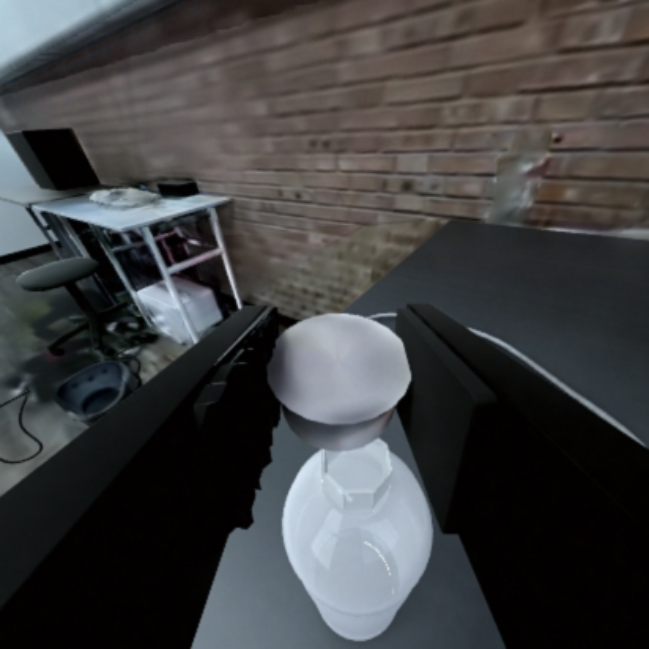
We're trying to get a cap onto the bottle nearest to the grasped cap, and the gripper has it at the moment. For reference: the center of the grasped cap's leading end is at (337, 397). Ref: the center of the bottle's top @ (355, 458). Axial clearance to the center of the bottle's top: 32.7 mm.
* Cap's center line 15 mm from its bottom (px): (338, 363)
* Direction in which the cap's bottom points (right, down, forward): [0.01, 0.67, 0.74]
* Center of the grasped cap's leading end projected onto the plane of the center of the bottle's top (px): (341, 457)
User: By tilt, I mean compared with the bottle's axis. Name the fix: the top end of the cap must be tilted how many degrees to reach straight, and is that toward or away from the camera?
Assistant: 7 degrees away from the camera
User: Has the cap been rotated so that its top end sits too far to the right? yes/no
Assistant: yes
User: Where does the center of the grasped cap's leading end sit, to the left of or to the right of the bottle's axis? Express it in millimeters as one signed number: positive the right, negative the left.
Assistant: -4.8
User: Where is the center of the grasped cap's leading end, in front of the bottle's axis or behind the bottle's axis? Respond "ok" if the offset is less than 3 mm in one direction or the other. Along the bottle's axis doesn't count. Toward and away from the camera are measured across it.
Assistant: ok
